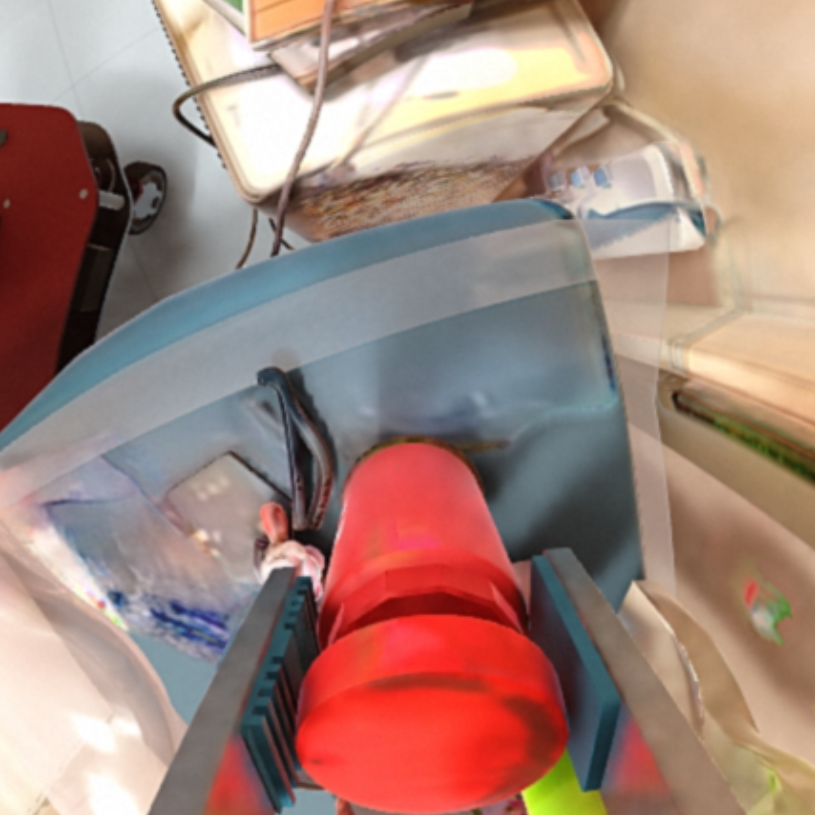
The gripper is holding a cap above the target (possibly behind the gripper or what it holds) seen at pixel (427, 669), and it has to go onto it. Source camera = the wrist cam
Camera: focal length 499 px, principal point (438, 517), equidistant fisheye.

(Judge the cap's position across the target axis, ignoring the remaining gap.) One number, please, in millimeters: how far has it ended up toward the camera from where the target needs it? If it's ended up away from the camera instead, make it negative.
+1.7 mm

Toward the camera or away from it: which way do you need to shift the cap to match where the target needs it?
Away

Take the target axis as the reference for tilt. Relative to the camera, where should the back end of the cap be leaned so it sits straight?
Toward the camera
